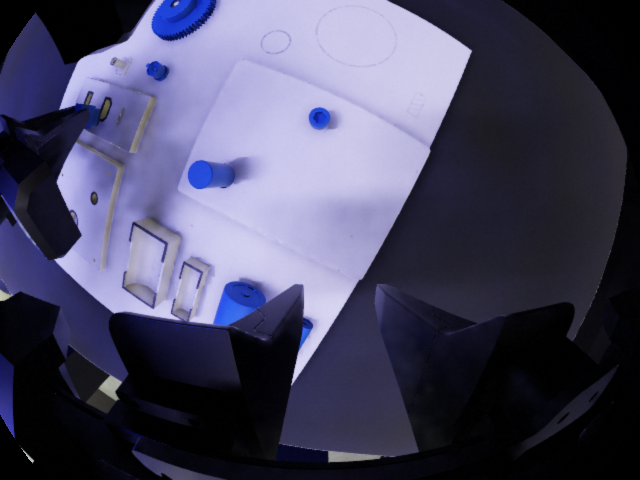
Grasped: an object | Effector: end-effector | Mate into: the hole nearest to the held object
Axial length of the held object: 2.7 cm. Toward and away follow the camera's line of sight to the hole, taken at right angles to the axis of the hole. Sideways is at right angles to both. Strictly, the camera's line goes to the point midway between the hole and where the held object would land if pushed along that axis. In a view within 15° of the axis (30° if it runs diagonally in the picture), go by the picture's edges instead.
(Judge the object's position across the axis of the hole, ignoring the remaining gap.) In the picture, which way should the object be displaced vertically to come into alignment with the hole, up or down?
Up
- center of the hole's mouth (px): (105, 109)
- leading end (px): (97, 117)
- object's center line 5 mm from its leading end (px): (93, 117)
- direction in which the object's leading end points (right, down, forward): [0.03, -0.29, 0.96]
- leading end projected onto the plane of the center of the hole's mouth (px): (101, 118)
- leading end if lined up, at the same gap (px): (101, 108)
